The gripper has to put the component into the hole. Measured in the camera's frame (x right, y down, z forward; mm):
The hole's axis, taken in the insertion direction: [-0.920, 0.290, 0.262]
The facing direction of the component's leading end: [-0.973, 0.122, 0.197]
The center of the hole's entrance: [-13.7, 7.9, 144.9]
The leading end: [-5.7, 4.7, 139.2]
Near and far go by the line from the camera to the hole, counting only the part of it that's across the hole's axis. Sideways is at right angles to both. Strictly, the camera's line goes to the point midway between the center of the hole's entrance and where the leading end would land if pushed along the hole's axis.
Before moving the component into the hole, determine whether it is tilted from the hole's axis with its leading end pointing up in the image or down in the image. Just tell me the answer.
Up

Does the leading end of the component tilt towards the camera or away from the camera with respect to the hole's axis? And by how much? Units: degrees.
Towards, 4°

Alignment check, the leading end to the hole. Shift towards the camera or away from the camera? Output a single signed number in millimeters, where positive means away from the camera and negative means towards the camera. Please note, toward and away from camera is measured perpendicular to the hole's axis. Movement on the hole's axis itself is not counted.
+3.3
